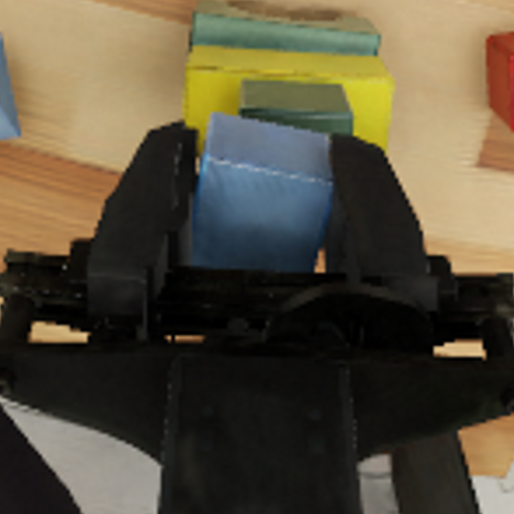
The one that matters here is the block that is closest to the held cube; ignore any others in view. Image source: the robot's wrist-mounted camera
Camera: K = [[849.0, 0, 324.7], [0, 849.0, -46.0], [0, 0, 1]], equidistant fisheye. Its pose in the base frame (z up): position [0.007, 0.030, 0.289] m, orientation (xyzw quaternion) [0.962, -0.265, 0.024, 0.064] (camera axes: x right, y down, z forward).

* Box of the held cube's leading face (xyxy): [188, 108, 328, 236]

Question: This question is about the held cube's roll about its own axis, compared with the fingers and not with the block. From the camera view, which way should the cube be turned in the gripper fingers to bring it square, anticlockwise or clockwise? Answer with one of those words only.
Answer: anticlockwise

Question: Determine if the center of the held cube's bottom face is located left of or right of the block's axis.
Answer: Left

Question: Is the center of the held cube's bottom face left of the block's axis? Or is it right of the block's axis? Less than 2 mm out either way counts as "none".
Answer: Left
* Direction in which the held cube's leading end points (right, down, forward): [-0.08, -0.13, 0.99]
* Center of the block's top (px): [293, 166]

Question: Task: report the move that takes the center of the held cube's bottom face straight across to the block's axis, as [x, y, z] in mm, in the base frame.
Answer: [7.7, -4.6, 0.0]

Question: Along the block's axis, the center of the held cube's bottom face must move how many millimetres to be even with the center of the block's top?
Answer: Can't tell exactly from this far: roughly 0 to 9 mm. A closer look would settle it.

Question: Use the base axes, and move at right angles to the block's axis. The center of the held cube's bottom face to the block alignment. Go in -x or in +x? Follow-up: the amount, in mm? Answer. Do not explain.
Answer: 7.7 mm +x

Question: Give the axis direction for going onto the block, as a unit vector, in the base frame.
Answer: [0.00, 0.00, -1.00]
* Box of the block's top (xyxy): [232, 107, 356, 221]

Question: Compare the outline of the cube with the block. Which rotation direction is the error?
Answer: Clockwise

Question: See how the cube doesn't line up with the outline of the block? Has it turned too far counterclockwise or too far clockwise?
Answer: clockwise

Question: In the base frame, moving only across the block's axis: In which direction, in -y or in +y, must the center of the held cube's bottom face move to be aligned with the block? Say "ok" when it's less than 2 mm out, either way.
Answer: -y
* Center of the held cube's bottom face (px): [257, 175]
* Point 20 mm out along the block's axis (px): [297, 196]
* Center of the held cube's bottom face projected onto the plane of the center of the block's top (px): [257, 166]
